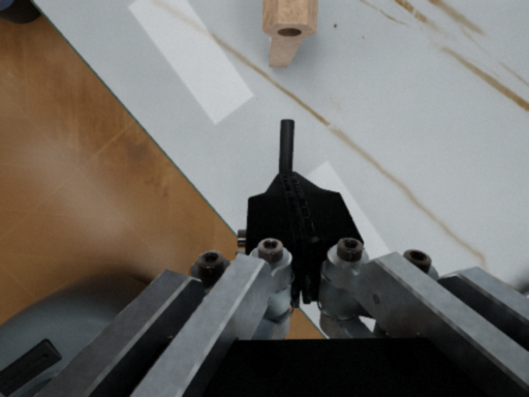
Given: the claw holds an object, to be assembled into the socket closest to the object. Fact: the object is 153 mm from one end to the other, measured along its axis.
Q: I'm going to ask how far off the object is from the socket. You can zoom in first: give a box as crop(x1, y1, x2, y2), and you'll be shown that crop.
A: crop(150, 10, 350, 210)
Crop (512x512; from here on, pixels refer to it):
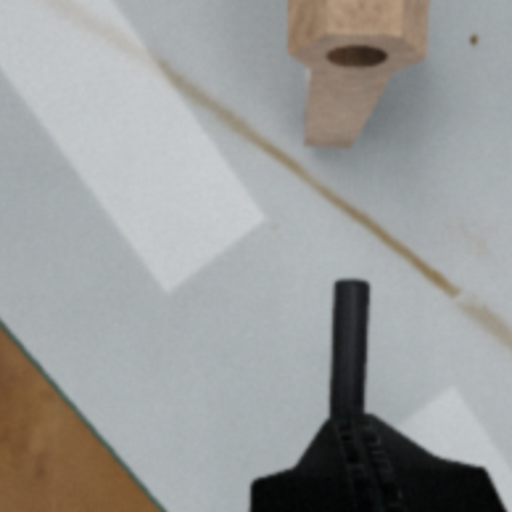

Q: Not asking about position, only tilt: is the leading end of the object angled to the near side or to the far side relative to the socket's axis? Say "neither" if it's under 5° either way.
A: neither

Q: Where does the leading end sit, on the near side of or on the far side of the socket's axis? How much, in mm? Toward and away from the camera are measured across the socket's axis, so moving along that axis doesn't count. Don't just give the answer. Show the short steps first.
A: Leading end at (351, 279), socket at (356, 56)
Gap along the axis ≈ 33.3 mm
Pushed straight in, it lands at (360, 51)
Its miss has a component of 5.6 px to the near side
Scale that way ≈ 2.33 px/mm
Offset = 5.6 / 2.33 = 2.4 mm
Final answer: 2.4 mm to the near side

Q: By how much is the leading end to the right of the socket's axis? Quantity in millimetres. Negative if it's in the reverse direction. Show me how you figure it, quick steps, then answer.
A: Leading end at (351, 279), socket at (356, 56)
Gap along the axis ≈ 33.3 mm
Pushed straight in, it lands at (360, 51)
Its miss has a component of 3.7 px right
Scale that way ≈ 6.6 px/mm
Offset = 3.7 / 6.6 = 0.6 mm
Final answer: +0.6
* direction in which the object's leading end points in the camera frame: [0.03, -0.98, -0.19]
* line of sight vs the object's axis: 87°
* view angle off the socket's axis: 72°
